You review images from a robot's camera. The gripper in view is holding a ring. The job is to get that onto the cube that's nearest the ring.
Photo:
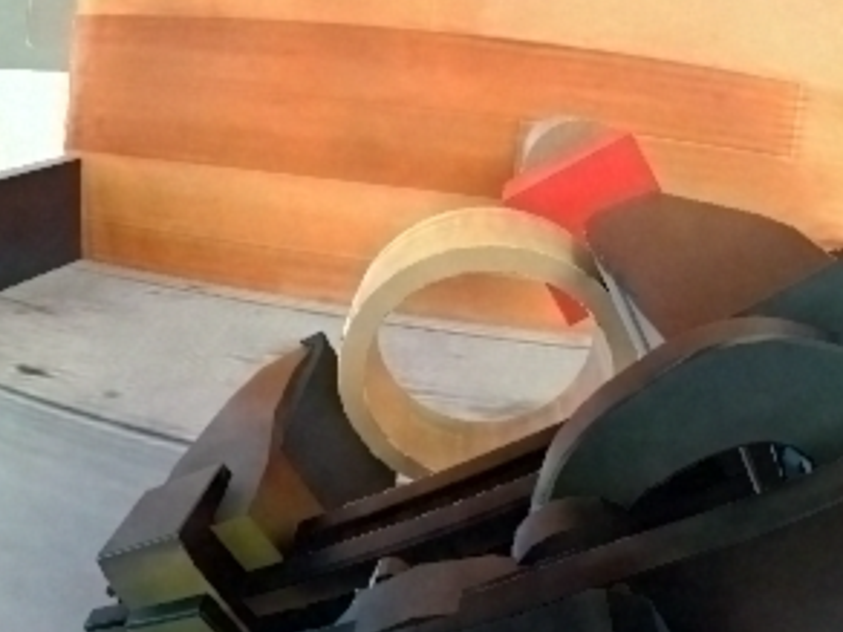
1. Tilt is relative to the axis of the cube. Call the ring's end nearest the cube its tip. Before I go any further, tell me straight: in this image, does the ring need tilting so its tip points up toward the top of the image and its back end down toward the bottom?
No
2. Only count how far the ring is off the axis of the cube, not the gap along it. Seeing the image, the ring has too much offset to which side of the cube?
The left
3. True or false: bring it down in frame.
False
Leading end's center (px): (485, 333)
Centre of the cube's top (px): (600, 232)
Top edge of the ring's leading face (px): (484, 206)
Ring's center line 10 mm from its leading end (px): (487, 367)
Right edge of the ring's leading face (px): (616, 327)
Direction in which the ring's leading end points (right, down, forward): [-0.07, -0.32, 0.95]
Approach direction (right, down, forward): [0.01, -0.16, 0.99]
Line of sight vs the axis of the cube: 12 degrees
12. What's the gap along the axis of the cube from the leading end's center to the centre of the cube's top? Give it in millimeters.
Unclear when looking along the axis: about 22 to 36 mm. A side view would help.
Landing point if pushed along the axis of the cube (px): (494, 280)
